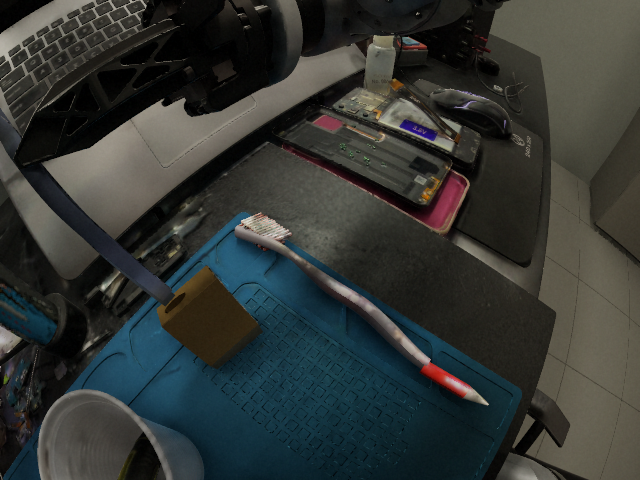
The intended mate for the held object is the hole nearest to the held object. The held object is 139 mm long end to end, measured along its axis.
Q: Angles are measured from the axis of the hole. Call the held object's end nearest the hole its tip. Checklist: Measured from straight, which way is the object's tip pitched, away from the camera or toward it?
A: The tip is pitched 3° away from the camera.

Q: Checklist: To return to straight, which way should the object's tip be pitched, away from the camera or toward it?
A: The tip should be pitched 3° toward the camera.

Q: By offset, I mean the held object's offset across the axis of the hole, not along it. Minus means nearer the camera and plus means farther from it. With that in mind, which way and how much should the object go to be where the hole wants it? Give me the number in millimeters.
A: -3 mm

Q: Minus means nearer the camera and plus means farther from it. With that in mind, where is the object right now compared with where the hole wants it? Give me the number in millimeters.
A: +3 mm

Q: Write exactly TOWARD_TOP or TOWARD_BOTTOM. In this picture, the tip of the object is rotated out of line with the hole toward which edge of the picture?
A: TOWARD_TOP

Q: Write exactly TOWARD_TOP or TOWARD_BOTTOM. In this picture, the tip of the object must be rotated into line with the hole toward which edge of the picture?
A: TOWARD_BOTTOM
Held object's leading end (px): [170, 300]
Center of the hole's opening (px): [175, 302]
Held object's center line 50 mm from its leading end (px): [92, 232]
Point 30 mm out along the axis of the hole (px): [133, 259]
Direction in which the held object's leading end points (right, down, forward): [0.39, 0.64, 0.66]
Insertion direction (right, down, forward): [0.38, 0.72, 0.58]
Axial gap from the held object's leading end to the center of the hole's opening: 0.2 cm
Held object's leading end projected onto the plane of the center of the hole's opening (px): [172, 302]
